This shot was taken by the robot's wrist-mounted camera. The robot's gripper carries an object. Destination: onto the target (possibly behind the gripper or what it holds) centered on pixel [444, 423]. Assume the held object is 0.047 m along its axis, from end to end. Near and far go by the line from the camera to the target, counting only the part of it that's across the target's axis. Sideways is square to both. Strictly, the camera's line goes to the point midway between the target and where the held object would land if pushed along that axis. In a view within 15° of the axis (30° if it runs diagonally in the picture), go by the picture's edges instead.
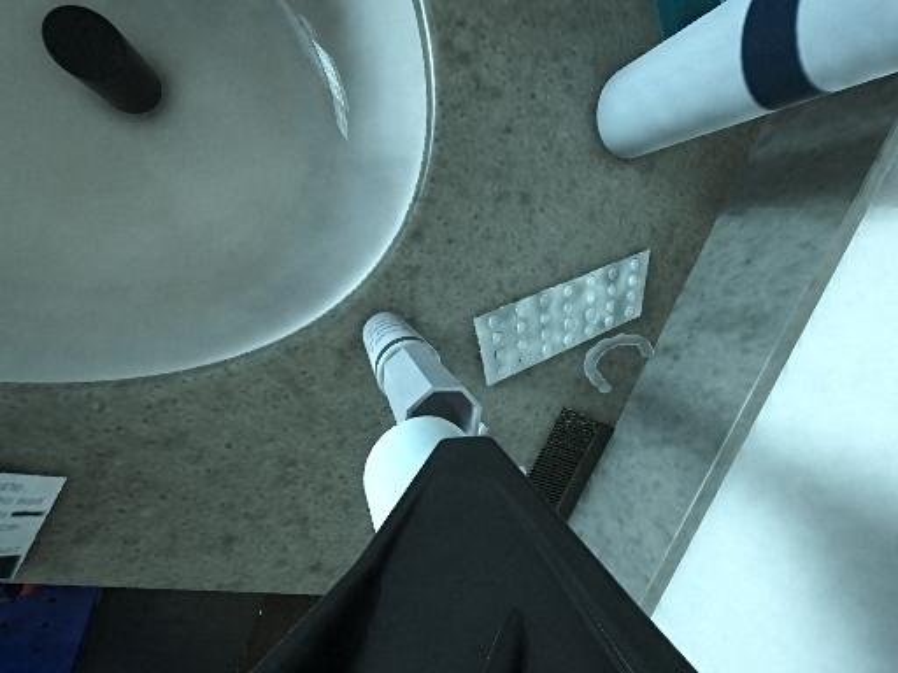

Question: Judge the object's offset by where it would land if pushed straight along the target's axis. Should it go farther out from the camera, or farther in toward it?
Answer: Farther in toward the camera, 4 mm.
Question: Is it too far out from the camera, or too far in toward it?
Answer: Too far out from the camera, 4 mm.
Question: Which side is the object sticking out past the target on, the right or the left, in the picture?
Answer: left
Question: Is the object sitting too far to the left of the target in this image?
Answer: Yes
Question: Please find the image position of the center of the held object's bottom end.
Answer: (417, 463)
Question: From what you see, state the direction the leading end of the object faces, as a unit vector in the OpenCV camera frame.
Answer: [-0.39, -0.20, 0.90]
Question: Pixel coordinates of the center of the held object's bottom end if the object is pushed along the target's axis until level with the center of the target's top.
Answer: (413, 454)
